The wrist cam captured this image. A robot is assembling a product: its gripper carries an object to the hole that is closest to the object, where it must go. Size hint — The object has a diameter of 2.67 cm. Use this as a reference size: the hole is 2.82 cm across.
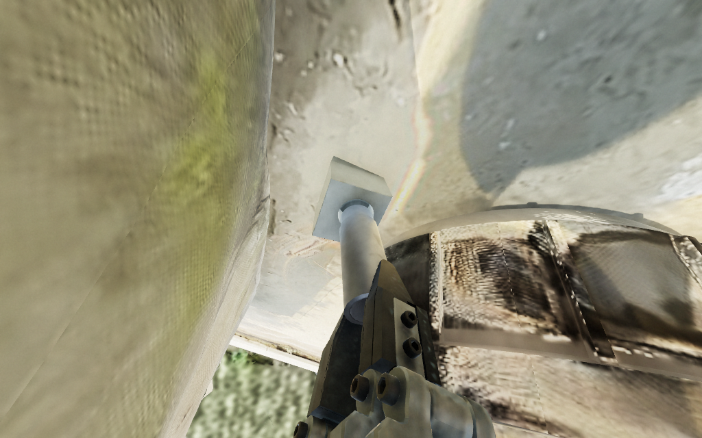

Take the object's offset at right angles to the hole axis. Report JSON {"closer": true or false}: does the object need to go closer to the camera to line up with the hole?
{"closer": false}
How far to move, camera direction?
2.1 mm away from the camera.
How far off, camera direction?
2.1 mm too close to the camera.
